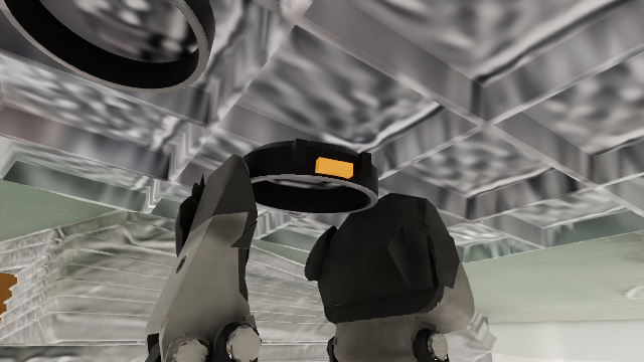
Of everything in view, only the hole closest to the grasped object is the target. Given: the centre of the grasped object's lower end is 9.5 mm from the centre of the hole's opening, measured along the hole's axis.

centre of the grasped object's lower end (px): (309, 164)
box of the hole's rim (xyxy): [215, 23, 478, 182]
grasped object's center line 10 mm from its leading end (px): (307, 192)
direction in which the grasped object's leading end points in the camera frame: [0.06, -0.95, 0.30]
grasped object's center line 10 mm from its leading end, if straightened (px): (307, 191)
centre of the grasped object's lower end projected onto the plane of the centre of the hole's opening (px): (311, 141)
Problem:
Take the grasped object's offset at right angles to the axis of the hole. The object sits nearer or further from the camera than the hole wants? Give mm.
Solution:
Further, 10.7 mm.
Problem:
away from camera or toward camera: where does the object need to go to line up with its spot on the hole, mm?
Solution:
toward camera, 10.7 mm
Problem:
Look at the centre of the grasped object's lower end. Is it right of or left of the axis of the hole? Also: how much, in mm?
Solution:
9.7 mm left
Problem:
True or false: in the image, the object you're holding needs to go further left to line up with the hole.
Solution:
False
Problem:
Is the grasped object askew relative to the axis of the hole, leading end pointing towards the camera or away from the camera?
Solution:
towards
